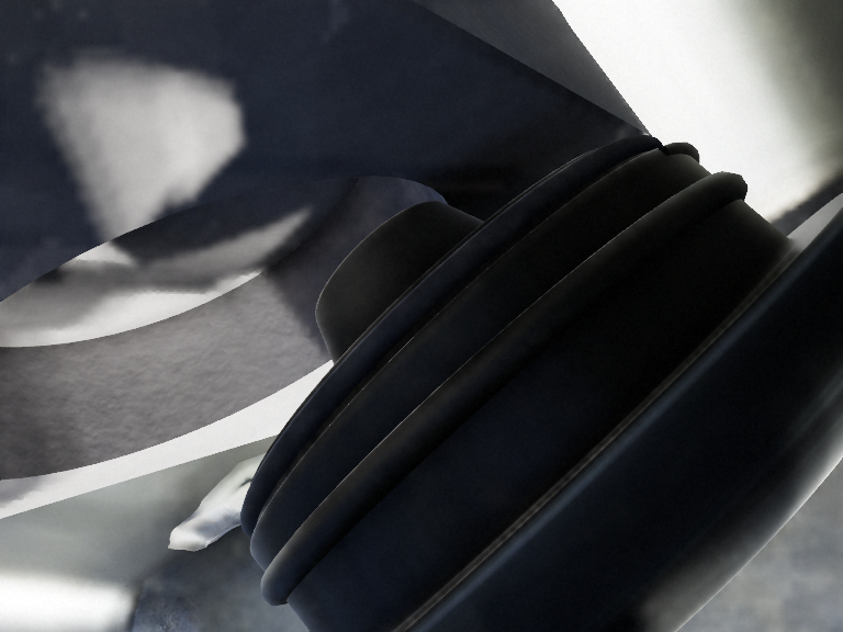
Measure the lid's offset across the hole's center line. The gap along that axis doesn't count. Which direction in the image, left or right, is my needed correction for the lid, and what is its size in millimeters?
Left, 25.4 mm
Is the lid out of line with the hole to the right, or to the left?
right
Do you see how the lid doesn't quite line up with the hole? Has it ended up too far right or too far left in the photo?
It's ended up too far right.
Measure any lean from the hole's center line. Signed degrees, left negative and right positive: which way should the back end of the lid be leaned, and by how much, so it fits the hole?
-12°
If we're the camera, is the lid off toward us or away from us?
toward us
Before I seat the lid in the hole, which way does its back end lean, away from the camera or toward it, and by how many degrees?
Toward the camera, by 2 degrees.
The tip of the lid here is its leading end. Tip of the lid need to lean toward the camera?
Yes
